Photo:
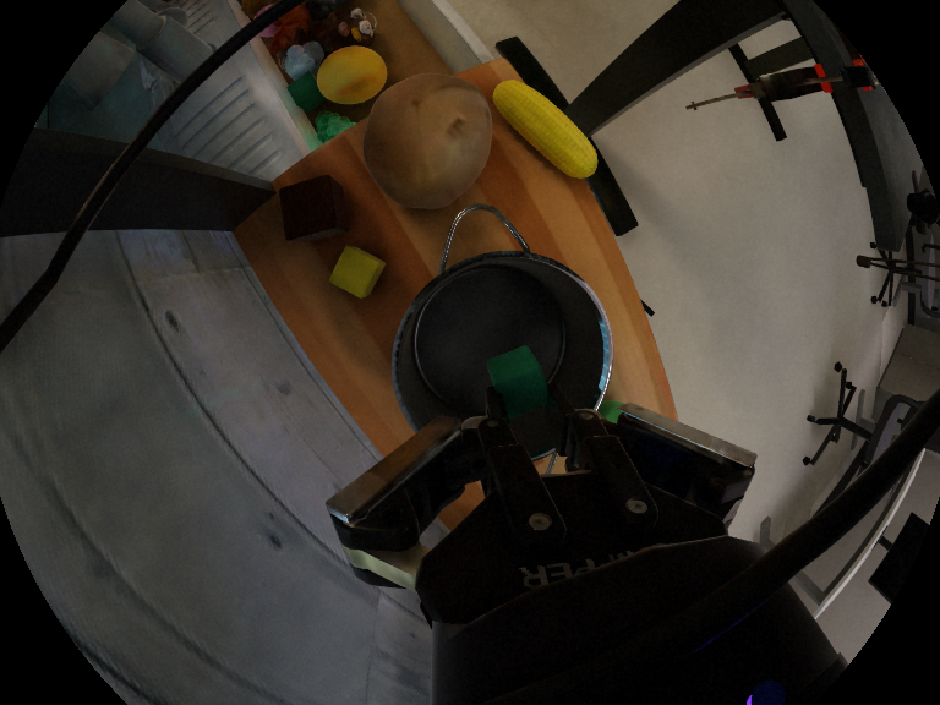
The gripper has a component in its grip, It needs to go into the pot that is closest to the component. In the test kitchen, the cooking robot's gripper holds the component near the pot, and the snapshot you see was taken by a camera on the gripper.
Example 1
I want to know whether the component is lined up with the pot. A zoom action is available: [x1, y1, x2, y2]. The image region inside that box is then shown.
[330, 180, 700, 550]
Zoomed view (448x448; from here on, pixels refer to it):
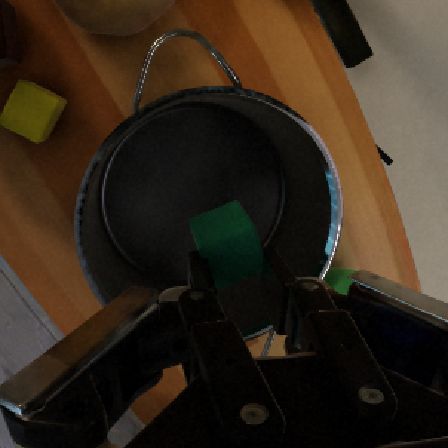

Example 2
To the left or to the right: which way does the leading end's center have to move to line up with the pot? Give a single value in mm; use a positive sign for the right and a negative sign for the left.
-1

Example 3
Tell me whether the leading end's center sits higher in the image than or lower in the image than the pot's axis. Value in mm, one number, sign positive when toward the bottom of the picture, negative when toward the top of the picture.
-1

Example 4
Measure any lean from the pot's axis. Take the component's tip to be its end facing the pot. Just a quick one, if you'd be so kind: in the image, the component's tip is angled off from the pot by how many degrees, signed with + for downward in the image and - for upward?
-8.3°

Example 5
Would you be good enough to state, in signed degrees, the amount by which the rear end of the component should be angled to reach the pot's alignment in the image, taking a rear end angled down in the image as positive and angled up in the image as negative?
-8.3°

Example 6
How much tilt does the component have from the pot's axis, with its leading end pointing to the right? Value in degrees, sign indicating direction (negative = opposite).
0.3

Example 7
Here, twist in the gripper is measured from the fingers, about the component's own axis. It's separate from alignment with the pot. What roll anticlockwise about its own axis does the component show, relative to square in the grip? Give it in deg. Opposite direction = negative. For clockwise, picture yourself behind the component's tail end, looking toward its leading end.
19.5
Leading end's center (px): [220, 230]
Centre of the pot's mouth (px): [218, 231]
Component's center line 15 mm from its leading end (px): [228, 246]
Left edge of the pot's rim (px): [82, 235]
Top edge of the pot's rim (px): [221, 93]
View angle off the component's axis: 29.7°
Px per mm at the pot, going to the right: 2.1
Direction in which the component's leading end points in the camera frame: [-0.11, -0.40, 0.91]
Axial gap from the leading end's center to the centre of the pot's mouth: 2 mm
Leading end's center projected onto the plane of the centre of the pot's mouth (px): [219, 229]
